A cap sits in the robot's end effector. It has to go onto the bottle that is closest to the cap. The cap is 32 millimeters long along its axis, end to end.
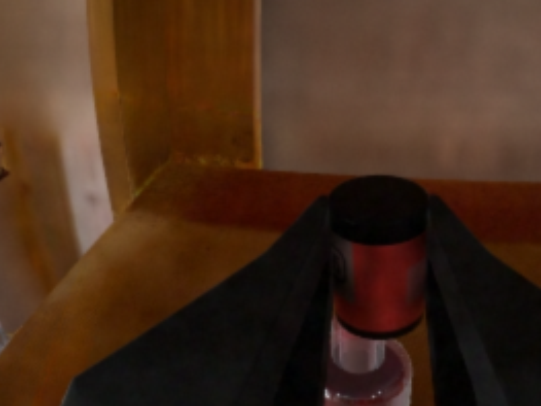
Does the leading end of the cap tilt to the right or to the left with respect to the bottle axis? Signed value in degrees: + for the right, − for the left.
3
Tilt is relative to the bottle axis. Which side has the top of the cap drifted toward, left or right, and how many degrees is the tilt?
Left, 3°
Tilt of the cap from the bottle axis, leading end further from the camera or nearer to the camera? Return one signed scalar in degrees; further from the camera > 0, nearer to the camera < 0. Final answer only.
1
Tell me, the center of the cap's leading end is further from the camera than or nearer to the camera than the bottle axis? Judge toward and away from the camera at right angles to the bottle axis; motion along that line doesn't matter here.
further
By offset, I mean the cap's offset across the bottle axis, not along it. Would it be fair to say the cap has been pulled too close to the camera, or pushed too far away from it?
pushed
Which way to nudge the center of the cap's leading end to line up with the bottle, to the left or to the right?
left
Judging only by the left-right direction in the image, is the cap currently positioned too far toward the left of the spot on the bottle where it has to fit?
No
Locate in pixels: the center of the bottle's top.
[359, 322]
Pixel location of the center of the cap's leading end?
[379, 309]
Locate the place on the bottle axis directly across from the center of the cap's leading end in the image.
[359, 315]
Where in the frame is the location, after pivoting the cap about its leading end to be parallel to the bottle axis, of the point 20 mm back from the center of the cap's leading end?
[383, 240]
